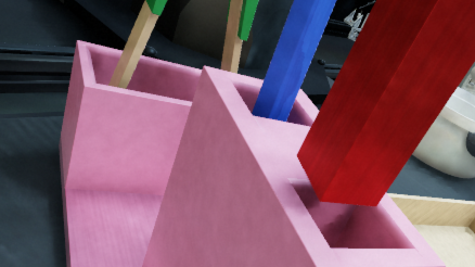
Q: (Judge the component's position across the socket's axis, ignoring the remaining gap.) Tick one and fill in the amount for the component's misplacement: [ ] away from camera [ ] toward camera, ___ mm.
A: Away from camera, 1.3 mm
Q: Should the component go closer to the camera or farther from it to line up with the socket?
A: Closer
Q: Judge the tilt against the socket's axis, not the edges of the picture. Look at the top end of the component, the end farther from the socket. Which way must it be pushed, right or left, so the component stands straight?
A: Left
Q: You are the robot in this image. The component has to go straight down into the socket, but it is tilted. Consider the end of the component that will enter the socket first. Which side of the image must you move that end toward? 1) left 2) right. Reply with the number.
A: 2
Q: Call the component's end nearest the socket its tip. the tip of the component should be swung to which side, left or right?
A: right
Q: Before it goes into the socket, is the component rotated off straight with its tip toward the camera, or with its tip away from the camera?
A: It's rotated with its tip away from the camera.
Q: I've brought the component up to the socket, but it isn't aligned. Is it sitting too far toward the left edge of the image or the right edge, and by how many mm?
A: The left edge, 6.2 mm
